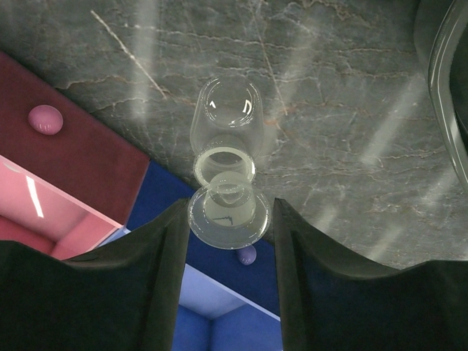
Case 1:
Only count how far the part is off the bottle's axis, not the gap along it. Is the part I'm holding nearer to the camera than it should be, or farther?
It's farther than it should be.
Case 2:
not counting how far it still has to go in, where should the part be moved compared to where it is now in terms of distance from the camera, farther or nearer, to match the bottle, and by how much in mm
nearer, 3 mm
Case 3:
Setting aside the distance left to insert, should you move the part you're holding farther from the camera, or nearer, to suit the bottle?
Nearer
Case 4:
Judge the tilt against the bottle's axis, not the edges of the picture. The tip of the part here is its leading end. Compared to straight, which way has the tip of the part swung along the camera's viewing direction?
Away from the camera
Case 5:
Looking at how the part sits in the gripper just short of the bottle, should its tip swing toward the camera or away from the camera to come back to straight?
Its tip should swing 10.1° toward the camera.
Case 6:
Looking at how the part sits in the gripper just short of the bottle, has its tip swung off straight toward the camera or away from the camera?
Its tip has swung 10.1° away from the camera.
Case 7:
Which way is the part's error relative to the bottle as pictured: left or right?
Right
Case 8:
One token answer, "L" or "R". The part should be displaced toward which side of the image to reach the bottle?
L
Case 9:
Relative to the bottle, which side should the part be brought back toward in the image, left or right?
Left
